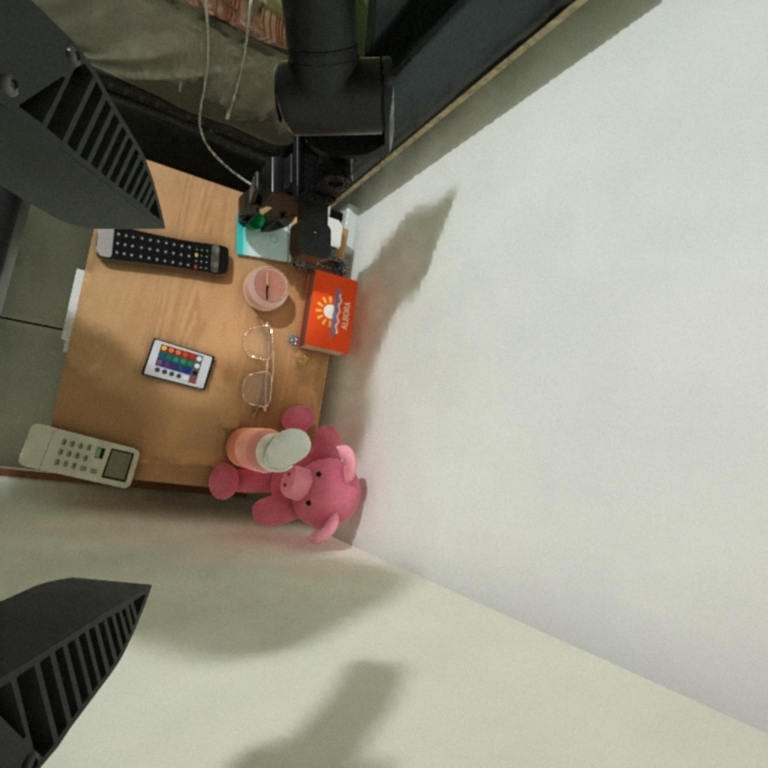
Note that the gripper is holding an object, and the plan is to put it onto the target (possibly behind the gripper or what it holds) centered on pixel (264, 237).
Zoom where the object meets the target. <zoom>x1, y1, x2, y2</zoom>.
<zoom>160, 150, 320, 310</zoom>
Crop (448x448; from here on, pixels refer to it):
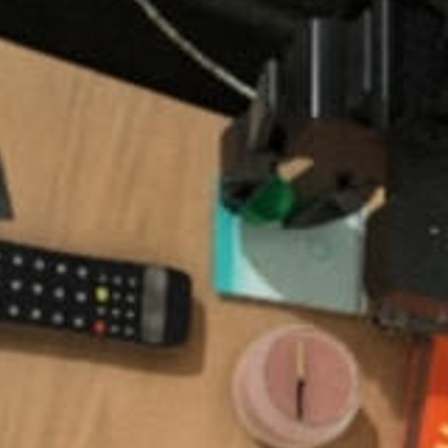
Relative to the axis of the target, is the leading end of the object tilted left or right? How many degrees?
Left, 9 deg
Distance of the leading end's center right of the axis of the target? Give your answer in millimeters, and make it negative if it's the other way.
-23.1
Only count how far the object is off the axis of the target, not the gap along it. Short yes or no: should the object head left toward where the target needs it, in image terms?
No
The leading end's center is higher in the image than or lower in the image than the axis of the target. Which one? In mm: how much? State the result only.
Higher, 19.1 mm
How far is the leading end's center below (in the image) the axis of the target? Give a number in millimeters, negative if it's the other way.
-19.1
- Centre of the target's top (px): (293, 244)
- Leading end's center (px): (257, 202)
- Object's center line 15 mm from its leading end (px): (268, 195)
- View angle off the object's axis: 31 deg
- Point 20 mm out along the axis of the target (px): (303, 234)
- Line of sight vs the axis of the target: 24 deg
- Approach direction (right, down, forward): [-0.48, 0.05, 0.88]
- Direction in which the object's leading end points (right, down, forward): [-0.61, 0.05, 0.79]
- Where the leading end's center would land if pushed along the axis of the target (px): (254, 205)
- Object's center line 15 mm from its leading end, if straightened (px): (264, 194)
